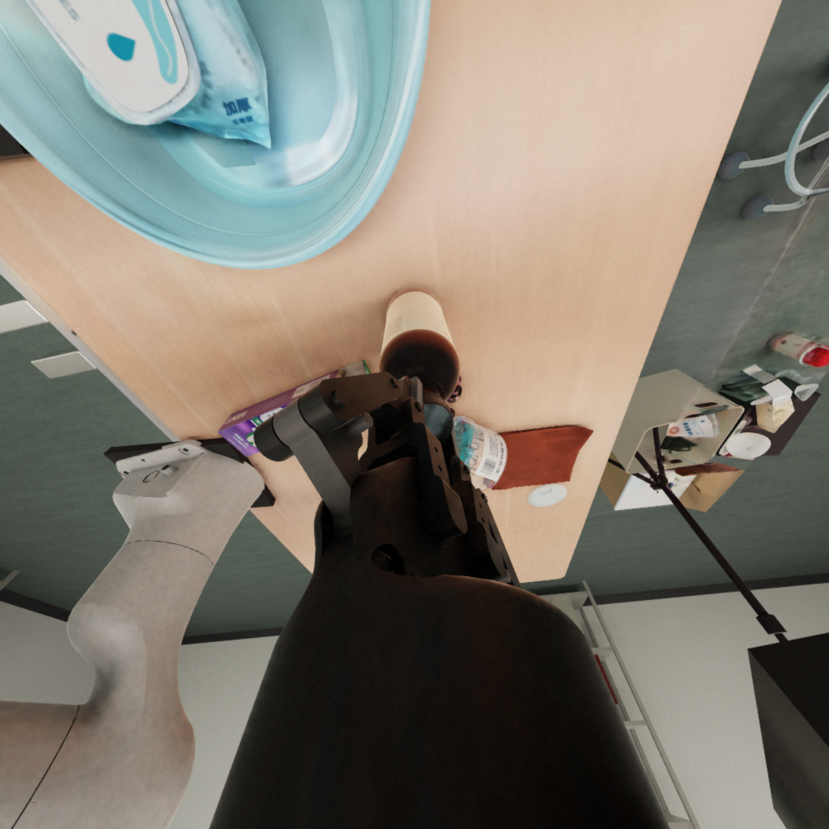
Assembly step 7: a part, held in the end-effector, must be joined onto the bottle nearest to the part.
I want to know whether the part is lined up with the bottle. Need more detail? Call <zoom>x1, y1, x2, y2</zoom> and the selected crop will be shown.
<zoom>340, 340, 470, 470</zoom>
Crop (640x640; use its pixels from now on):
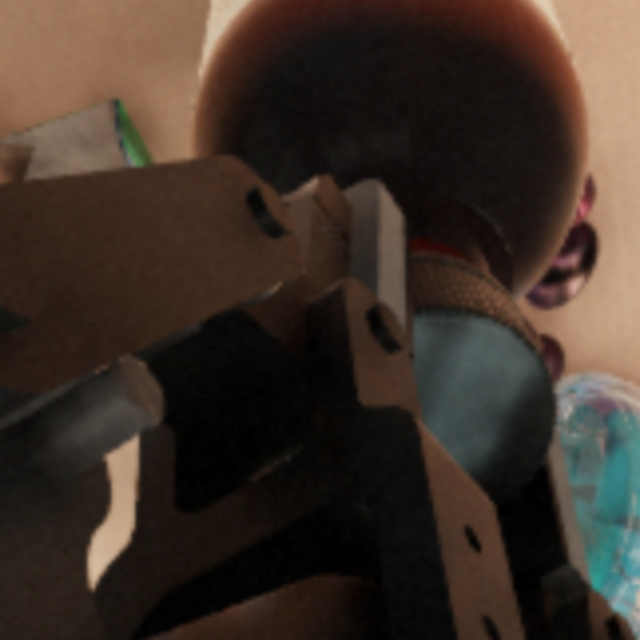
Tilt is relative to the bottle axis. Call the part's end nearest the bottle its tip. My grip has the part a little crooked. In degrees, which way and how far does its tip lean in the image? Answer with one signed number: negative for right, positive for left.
7.2°
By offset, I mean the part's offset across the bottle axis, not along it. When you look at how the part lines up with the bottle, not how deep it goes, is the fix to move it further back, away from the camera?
Yes
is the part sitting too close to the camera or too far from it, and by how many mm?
too close to the camera, 5.1 mm
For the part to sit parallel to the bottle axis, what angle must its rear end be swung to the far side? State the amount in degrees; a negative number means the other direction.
12.9
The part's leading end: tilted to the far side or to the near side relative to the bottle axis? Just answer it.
far side
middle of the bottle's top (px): (401, 284)
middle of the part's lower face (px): (409, 364)
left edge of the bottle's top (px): (289, 294)
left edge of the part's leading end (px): (289, 381)
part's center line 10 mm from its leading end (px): (422, 399)
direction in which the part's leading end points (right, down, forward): [-0.13, -0.42, 0.90]
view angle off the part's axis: 26.8°
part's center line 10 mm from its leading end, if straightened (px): (413, 415)
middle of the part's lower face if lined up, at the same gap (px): (410, 395)
